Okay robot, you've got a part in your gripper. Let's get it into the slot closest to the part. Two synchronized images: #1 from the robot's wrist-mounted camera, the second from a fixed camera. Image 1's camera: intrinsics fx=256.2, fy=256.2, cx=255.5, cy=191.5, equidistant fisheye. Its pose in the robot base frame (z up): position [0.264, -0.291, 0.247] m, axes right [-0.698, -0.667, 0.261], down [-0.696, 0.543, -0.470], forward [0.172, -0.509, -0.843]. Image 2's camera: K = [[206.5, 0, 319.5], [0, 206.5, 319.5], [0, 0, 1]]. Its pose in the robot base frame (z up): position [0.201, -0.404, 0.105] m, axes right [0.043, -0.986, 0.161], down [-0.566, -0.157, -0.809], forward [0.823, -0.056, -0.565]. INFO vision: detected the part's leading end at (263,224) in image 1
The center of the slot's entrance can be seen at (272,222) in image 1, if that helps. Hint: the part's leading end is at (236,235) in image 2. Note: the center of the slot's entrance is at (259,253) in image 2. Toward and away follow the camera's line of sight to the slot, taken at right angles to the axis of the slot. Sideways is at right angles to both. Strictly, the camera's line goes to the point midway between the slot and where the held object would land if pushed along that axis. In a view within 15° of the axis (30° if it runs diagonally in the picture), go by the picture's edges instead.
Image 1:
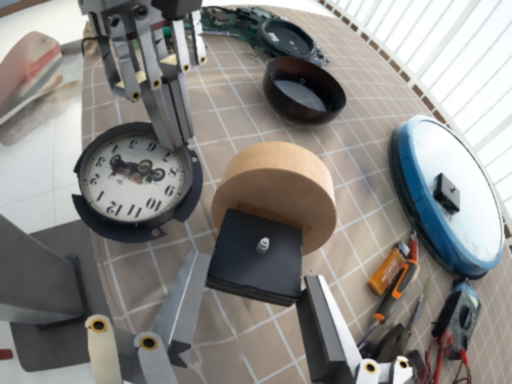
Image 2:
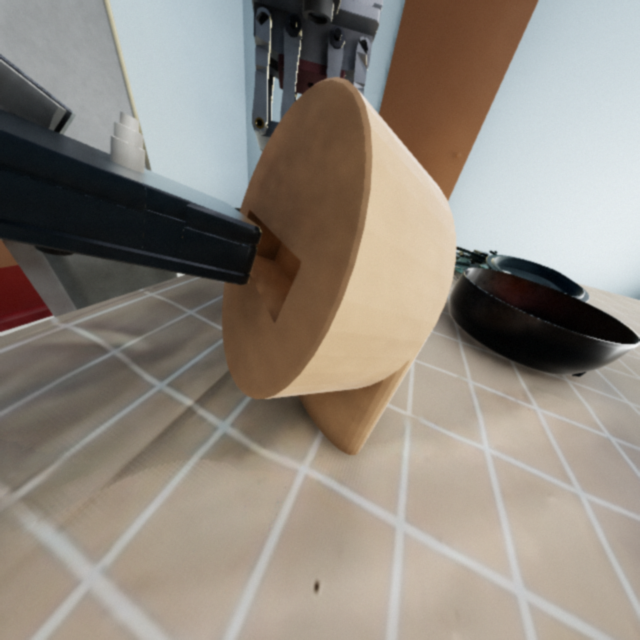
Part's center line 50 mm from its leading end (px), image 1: (253,285)
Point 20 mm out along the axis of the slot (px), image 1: (269,242)
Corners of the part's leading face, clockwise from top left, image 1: (228,206), (302,227), (295,240), (224,220)
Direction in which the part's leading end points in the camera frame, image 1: [0.14, -0.65, 0.75]
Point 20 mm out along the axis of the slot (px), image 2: (191,230)
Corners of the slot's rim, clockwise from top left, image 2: (249,209), (301,262), (274,324), (237,248)
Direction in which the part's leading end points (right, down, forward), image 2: [0.79, 0.09, 0.61]
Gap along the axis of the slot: 0.007 m
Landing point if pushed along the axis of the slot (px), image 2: (255,242)
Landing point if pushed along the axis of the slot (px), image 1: (264,217)

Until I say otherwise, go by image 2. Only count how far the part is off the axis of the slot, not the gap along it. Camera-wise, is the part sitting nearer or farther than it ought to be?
farther

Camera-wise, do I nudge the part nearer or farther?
nearer

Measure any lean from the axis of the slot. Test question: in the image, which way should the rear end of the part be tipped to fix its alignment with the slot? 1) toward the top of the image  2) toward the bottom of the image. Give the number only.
1

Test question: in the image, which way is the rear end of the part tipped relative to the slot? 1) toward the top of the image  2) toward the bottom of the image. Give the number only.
2

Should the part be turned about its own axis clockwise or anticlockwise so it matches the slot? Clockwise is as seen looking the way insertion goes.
Clockwise

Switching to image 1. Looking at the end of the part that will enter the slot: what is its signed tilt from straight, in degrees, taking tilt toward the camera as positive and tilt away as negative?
2°

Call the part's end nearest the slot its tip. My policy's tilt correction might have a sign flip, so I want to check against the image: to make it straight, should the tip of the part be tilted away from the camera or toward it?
The tip should be tilted away from the camera.
